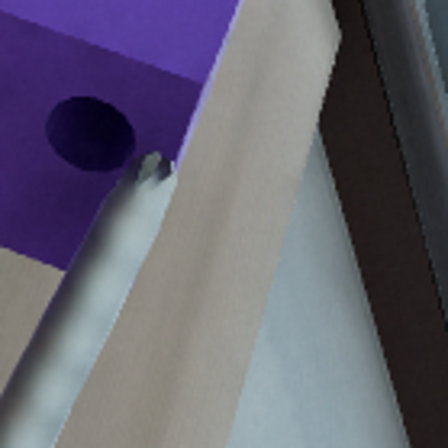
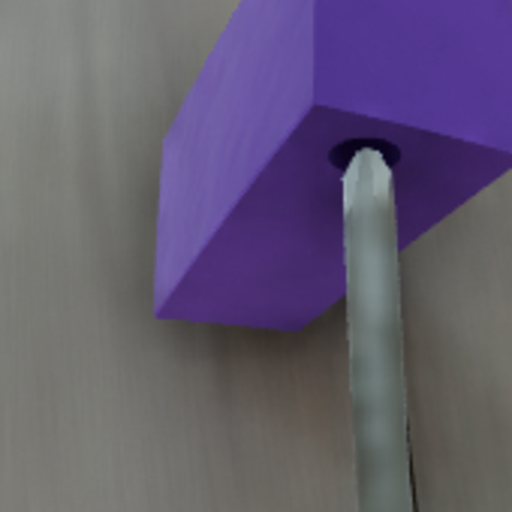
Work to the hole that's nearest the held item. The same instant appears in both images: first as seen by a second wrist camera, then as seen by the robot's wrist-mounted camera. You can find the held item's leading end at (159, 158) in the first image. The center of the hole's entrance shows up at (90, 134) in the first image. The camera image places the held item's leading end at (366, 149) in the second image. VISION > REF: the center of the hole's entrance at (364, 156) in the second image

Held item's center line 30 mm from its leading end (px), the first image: (36, 398)
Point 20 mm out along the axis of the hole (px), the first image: (22, 278)
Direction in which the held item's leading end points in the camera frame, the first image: [0.41, -0.61, 0.68]
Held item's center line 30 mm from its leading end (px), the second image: (379, 433)
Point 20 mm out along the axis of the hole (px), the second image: (369, 320)
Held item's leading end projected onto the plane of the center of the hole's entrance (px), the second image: (366, 122)
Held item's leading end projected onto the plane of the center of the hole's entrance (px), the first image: (169, 135)
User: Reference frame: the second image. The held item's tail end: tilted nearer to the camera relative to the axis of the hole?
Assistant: No
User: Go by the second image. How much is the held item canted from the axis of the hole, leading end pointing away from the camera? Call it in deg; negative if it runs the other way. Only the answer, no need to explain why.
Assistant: -4
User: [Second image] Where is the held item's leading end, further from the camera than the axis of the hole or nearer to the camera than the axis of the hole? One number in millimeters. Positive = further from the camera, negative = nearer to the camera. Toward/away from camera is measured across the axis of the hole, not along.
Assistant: -7.3
